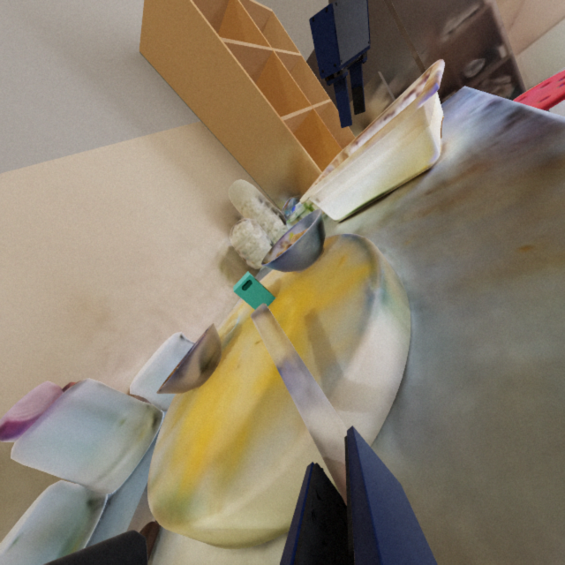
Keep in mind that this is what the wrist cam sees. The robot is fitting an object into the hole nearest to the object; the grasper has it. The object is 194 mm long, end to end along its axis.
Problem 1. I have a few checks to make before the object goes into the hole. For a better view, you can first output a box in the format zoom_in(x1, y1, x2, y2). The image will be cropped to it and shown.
zoom_in(180, 240, 310, 370)
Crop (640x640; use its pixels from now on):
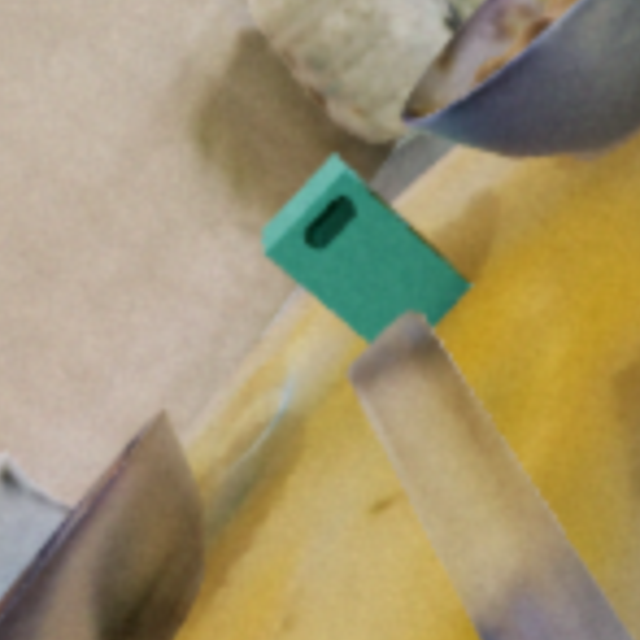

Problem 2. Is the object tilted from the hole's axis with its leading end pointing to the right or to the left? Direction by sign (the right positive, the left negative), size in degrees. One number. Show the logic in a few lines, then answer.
Leading end at (386, 348)
50 mm back along its center line: (508, 560)
If it were straight, that would be at (436, 465)
The difference has a component of 79.1 px to the right
At about 7.18 px/mm, that's 79.1 / 7.18 = 11.0 mm
Its back end leans asin(11.0 / 50) = 13° that way, so its leading end points to the left
Final answer: -13

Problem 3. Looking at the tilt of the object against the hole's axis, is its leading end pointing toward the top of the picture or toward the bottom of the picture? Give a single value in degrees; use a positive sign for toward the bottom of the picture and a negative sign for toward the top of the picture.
-21

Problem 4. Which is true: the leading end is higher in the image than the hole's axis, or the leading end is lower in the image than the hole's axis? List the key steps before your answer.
Leading end at (386, 348), hole at (330, 223)
Gap along the axis ≈ 151.6 mm
Pushed straight in, it lands at (325, 203)
Its miss has a component of 19.9 px toward the top of the picture
Scale that way ≈ 3.01 px/mm
Offset = 19.9 / 3.01 = 6.6 mm
Final answer: higher
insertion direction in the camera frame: [-0.25, -0.18, 0.95]
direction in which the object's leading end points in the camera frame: [-0.44, -0.50, 0.75]
